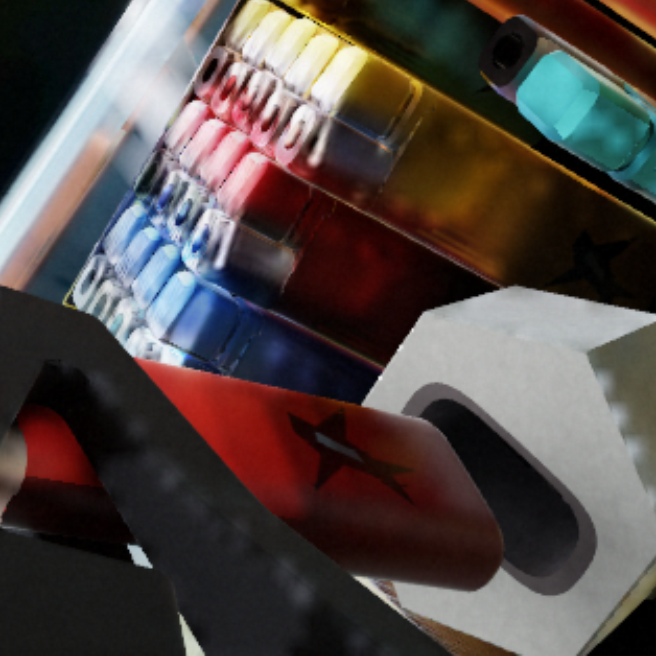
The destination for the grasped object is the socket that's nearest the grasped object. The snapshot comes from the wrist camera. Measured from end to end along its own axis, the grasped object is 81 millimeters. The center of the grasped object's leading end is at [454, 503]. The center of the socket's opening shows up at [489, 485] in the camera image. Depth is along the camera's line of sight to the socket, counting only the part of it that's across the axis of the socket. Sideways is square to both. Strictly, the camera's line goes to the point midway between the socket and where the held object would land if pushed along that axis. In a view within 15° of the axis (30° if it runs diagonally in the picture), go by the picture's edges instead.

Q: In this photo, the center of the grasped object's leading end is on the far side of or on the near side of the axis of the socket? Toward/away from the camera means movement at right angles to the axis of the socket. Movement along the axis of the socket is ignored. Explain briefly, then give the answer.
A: Leading end at [454, 503], socket at [489, 485]
Gap along the axis ≈ 15.3 mm
Pushed straight in, it lands at [505, 474]
Its miss has a component of 19.0 px to the near side
Scale that way ≈ 6.34 px/mm
Offset = 19.0 / 6.34 = 3.0 mm
Answer: Near side
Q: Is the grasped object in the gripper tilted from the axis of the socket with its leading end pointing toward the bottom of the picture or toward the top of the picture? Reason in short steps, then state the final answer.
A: Leading end at [454, 503]
50 mm back along its center line: [113, 441]
If it were straight, that would be at [217, 637]
The difference has a component of 230.1 px toward the top of the picture
At about 10.39 px/mm, that's 230.1 / 10.39 = 22.1 mm
Its back end leans asin(22.1 / 50) = 26° that way, so its leading end points toward the bottom of the picture
Answer: Down
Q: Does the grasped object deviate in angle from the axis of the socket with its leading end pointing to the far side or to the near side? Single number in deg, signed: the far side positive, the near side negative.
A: -10
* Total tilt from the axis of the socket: 28°
